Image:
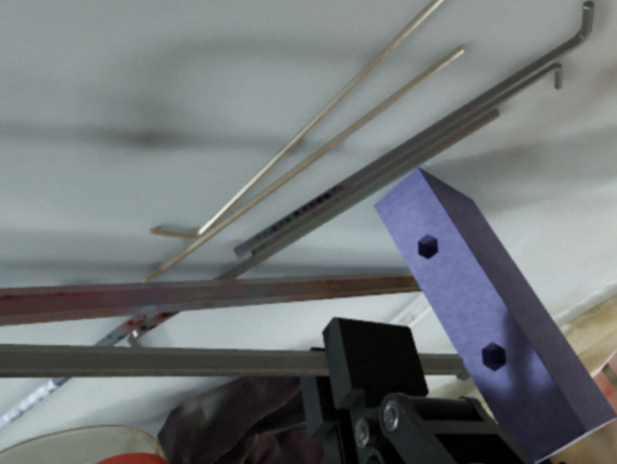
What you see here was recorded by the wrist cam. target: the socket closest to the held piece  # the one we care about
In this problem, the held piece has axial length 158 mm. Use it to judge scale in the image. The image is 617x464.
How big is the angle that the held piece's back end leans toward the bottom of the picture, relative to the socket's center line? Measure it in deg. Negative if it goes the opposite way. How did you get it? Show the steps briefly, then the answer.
Leading end at [458, 364]
50 mm back along its center line: [269, 363]
If it were straight, that would be at [339, 366]
The difference has a component of 3.3 px toward the top of the picture
At about 5.43 px/mm, that's 3.3 / 5.43 = 0.6 mm
Its back end leans asin(0.6 / 50) = 1° that way, so its leading end points toward the bottom of the picture
=> -1

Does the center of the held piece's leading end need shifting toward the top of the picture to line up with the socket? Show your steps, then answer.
Leading end at [458, 364], socket at [493, 356]
Gap along the axis ≈ 25.1 mm
Pushed straight in, it lands at [494, 363]
Its miss has a component of 7.1 px toward the bottom of the picture
Scale that way ≈ 3.52 px/mm
Offset = 7.1 / 3.52 = 2.0 mm
=> Yes

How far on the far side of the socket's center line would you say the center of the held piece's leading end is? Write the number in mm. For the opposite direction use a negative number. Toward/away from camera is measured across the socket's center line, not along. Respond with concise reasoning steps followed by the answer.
Leading end at [458, 364], socket at [493, 356]
Gap along the axis ≈ 25.1 mm
Pushed straight in, it lands at [494, 363]
Its miss has a component of 0.9 px nearer to the camera
Scale that way ≈ 3.24 px/mm
Offset = 0.9 / 3.24 = 0.3 mm
=> -0.3

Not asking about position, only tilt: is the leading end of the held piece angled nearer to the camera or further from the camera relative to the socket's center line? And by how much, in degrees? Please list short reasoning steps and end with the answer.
If it were straight, the held piece would be seen about 25° from end-on
It's seen about 49° from end-on
Its back end leans 49 - 25 = 24° further from the camera, so its leading end points nearer to the camera
=> Nearer, 24 deg

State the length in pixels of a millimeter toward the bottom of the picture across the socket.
3.5

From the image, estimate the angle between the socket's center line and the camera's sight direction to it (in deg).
21 deg

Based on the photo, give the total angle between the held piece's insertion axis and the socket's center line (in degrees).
24 deg
